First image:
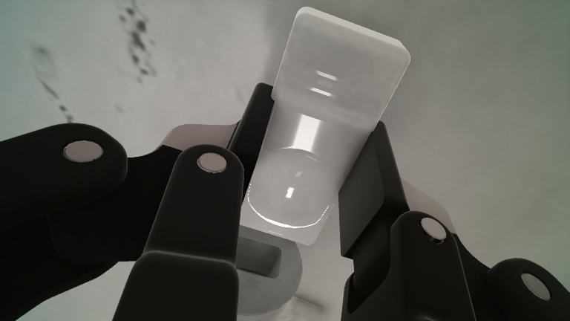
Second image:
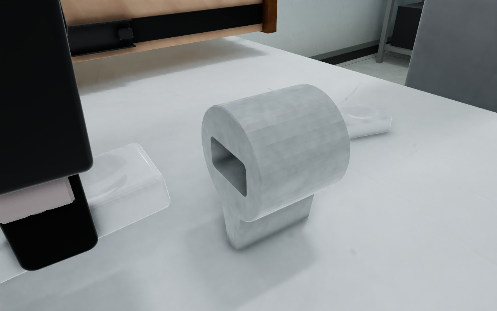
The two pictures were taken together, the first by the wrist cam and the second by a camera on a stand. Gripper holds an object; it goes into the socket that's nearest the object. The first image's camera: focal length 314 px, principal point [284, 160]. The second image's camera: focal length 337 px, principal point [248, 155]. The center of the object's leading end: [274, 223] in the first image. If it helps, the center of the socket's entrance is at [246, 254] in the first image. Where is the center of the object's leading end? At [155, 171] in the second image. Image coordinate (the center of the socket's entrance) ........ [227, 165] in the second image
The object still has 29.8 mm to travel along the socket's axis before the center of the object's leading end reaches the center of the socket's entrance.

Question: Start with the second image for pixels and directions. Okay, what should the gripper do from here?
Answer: Swing the object's back end 4° toward the top of the picture, pivoting on its leading end. Turn it 2° anticlockwise, as seen from its back end. Move the object 6.9 mm toward the bottom of the picture. Then push it straight in.
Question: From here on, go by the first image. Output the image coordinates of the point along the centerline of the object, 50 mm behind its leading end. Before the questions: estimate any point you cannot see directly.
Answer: [325, 100]
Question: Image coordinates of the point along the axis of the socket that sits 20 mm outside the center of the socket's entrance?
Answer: [258, 225]
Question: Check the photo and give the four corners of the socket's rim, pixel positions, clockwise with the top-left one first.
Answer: [216, 229], [282, 248], [278, 280], [206, 260]
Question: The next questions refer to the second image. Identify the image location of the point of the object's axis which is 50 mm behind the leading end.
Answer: [11, 229]
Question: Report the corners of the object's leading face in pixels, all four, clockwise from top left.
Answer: [138, 139], [165, 176], [173, 206], [146, 167]
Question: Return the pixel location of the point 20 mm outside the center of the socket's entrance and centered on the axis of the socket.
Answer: [184, 180]
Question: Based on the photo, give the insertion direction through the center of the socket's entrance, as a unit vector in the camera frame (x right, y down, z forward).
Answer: [0.85, -0.29, 0.45]
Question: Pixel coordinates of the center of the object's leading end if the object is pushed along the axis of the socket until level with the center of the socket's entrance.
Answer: [222, 150]
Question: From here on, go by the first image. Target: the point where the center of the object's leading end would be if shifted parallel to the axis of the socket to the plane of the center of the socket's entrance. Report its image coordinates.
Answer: [253, 267]
